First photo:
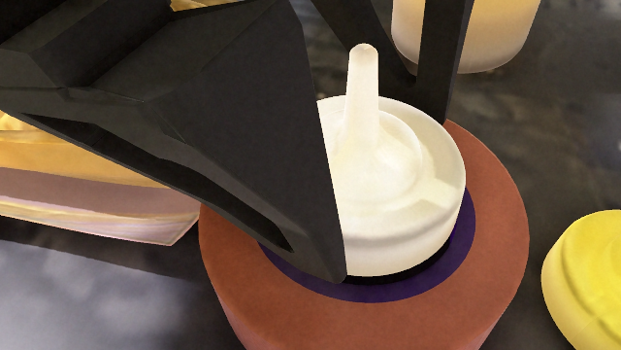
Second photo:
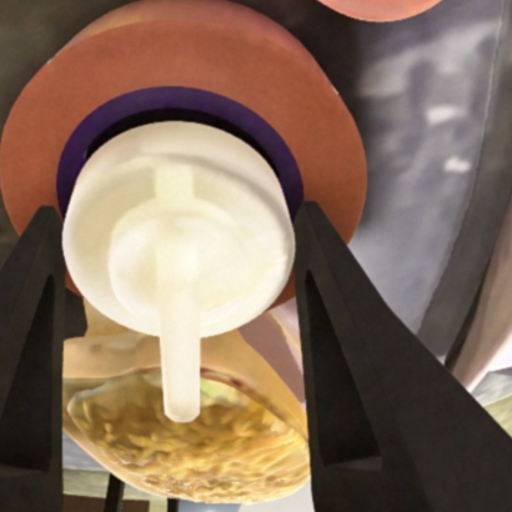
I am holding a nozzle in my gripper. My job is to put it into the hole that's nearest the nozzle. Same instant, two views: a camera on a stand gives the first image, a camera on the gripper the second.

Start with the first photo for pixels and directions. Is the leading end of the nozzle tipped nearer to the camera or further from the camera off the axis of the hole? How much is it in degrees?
4° further
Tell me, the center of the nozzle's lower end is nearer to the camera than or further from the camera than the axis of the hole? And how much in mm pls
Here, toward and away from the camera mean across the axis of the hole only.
0 mm
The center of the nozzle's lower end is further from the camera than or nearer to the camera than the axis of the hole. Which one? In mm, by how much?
0 mm
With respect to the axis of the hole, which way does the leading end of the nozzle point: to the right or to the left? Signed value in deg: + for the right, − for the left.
1
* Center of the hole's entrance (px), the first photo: (359, 202)
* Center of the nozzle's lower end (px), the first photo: (359, 194)
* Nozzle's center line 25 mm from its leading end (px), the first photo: (361, 140)
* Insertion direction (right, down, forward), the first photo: [0.04, 0.64, 0.77]
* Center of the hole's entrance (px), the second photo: (178, 210)
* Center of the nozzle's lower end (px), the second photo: (178, 220)
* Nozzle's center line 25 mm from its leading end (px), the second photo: (179, 293)
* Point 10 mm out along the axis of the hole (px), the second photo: (176, 235)
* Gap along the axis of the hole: 4 mm
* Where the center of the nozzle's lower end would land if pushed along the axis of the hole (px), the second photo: (179, 210)
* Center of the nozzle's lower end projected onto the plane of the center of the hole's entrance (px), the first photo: (358, 202)
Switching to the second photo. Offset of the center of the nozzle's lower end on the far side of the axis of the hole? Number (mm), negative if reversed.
0
